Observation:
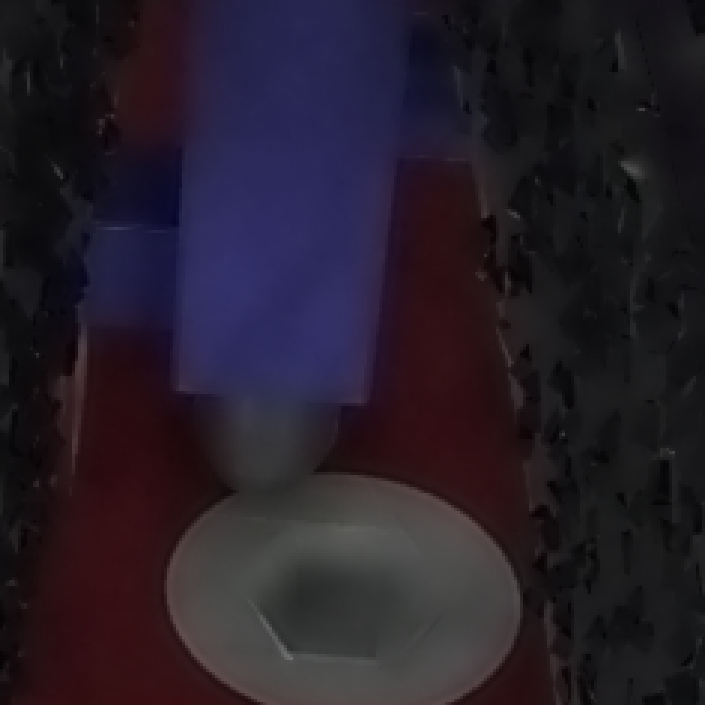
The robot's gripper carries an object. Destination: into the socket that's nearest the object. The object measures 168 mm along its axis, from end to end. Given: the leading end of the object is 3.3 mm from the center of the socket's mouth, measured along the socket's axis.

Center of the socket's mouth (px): (343, 598)
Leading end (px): (262, 463)
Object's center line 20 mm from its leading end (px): (291, 115)
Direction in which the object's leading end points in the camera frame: [-0.06, 0.68, 0.73]
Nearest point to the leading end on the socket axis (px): (349, 541)
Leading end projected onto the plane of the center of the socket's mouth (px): (257, 520)
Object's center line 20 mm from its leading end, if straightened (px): (294, 85)
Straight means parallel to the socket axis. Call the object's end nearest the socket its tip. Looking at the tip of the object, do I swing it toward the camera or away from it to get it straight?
Toward
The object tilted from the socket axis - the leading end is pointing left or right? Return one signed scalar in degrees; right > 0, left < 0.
0
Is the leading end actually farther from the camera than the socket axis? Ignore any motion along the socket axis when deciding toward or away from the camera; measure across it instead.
Yes
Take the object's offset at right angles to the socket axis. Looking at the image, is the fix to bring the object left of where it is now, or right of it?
The fix is to bring it right.
